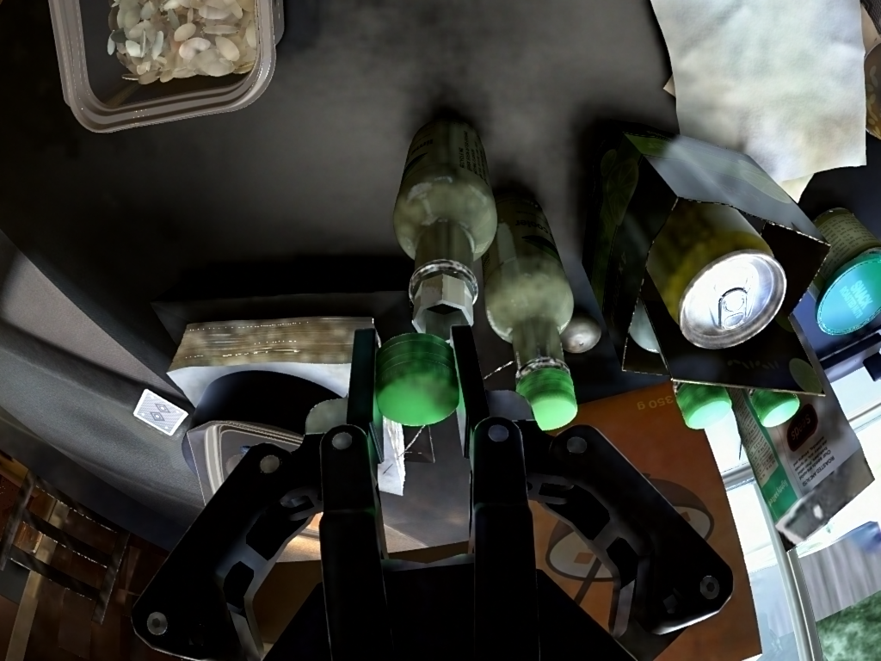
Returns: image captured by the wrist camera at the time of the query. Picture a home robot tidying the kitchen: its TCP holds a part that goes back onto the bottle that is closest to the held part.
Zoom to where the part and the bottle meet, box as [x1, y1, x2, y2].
[330, 300, 490, 460]
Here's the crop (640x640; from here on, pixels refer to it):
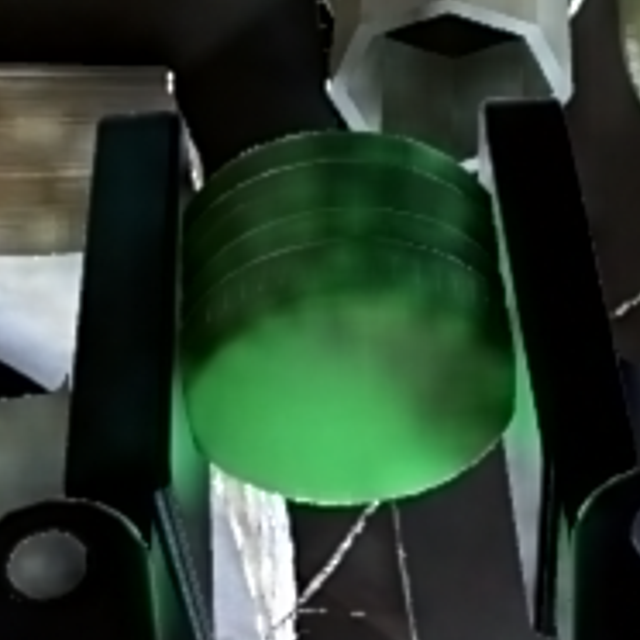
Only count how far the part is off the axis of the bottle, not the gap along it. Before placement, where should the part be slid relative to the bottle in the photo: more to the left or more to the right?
It should be slid more to the right.
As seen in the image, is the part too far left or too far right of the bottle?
Too far left
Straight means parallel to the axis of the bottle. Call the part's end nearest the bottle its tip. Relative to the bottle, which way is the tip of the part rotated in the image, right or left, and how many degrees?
Left, 6 degrees
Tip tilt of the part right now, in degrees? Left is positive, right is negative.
+6°
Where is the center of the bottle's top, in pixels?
[450, 91]
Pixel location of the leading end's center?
[339, 237]
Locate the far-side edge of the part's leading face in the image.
[337, 343]
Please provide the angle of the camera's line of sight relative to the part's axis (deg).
47
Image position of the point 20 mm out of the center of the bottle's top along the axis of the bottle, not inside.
[446, 270]
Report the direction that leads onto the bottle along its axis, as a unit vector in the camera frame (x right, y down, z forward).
[0.02, -0.70, 0.72]
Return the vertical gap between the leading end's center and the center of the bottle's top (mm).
17
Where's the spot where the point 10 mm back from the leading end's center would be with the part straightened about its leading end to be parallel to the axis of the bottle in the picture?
[331, 337]
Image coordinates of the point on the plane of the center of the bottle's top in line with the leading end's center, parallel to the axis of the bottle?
[351, 87]
